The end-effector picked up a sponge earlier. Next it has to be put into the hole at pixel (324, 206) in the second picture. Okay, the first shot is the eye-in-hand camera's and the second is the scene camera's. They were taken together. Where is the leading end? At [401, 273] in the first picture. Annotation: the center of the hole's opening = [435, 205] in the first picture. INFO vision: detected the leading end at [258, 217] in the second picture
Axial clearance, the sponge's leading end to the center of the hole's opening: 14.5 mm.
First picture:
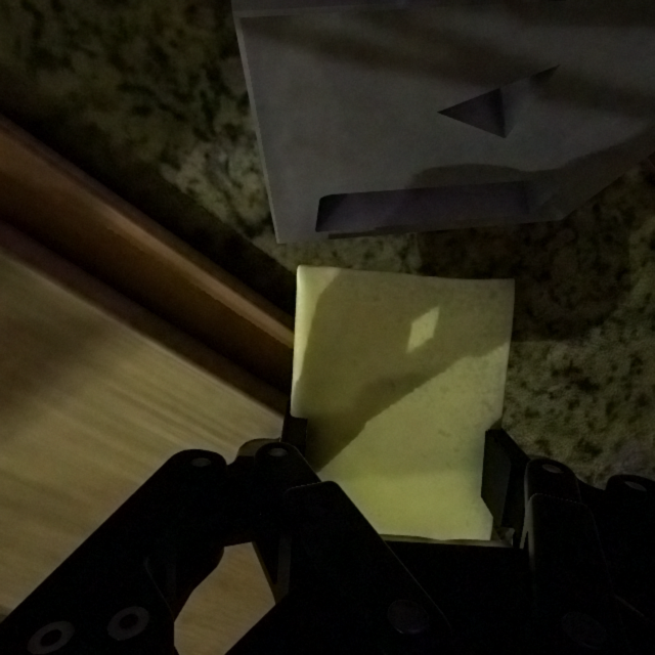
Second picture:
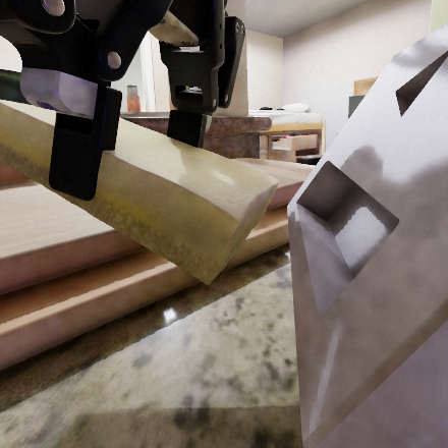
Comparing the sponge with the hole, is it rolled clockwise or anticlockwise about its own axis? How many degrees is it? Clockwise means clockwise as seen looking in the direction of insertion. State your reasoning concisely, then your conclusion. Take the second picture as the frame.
Across its leading end, its midline runs from [249, 243] to [268, 190]
Matched to the hole, that would run from [249, 242] to [268, 190]
So it's rolled about 2° anticlockwise
=> anticlockwise, 2 degrees
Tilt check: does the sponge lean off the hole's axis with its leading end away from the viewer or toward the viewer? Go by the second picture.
toward
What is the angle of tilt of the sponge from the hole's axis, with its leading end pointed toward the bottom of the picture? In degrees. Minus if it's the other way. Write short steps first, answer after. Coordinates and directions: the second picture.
Leading end at [258, 217]
50 mm back along its center line: [158, 170]
If it were straight, that would be at [157, 149]
The difference has a component of 19.9 px toward the bottom of the picture
At about 2.29 px/mm, that's 19.9 / 2.29 = 8.7 mm
Its tail end leans asin(8.7 / 50) = 10° that way, so its leading end points toward the top of the picture
=> -10
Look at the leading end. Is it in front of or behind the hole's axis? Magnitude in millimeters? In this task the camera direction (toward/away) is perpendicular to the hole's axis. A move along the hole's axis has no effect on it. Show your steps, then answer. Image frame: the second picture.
The second picture: leading end at [258, 217], hole at [324, 206]
The first picture: leading end at [401, 273], hole at [435, 205]
Let g be the gap along the axis, d the offset away from the second picture's camera, and s the offset downward in the second picture
s ≈ 16.4 mm
In the second picture it looks 17.4 mm out along the axis: 0.95 g + 0.3 d - 0.03 s = 17.4
In the first picture it looks -14.5 mm across the axis (right is positive): -1.0 d - 0.06 s = -14.5
Solving: g = 14.6 mm, d = 13.5 mm
=> behind, 13.5 mm
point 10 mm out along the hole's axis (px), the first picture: [440, 237]
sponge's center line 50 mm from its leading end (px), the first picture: [390, 418]
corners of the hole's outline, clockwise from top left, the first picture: [317, 195], [576, 175], [530, 214], [316, 232]
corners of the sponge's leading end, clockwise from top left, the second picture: [241, 214], [280, 179], [266, 218], [213, 293]
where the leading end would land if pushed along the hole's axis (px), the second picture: [290, 238]
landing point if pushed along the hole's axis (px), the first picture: [395, 233]
